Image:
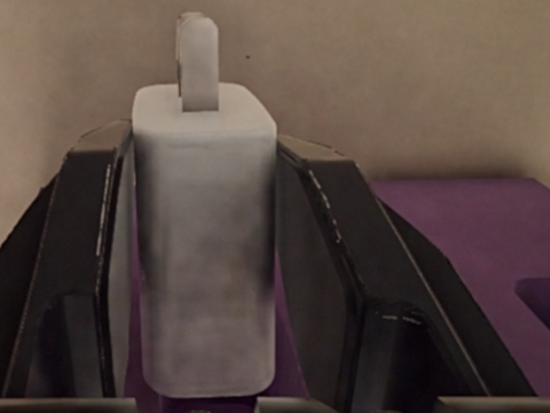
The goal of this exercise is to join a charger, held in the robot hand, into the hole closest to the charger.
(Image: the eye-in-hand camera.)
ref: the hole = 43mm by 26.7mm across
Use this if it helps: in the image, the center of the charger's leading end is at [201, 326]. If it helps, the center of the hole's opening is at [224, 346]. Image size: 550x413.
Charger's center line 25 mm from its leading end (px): [198, 206]
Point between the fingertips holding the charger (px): [196, 138]
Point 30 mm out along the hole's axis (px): [225, 208]
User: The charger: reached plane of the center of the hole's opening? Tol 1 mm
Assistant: No
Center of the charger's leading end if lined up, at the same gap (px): [224, 326]
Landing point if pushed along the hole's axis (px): [201, 346]
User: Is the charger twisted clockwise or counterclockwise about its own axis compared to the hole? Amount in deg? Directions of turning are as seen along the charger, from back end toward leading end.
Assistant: 0.7 degrees counterclockwise
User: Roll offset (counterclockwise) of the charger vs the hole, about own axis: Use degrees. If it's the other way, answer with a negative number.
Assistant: 0.7
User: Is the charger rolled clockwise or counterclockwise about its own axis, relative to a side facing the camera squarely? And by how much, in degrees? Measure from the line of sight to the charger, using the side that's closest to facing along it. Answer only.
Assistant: 4.5 degrees counterclockwise
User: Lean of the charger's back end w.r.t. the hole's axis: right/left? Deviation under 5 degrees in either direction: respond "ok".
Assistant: ok
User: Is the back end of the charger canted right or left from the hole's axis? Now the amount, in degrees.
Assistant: 1.2 degrees left
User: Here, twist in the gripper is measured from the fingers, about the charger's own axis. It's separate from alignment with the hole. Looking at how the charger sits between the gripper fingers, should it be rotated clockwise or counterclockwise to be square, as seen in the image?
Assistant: Clockwise
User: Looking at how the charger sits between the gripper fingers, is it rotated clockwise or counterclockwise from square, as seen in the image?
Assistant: Counterclockwise
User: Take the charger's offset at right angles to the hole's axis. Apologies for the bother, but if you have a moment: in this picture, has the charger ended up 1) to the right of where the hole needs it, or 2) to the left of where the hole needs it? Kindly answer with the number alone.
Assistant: 2
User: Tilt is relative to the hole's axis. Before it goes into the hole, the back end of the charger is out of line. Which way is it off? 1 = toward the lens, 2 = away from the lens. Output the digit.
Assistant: 2
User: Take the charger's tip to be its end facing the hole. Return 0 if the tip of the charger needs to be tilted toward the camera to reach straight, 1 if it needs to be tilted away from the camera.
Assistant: 1
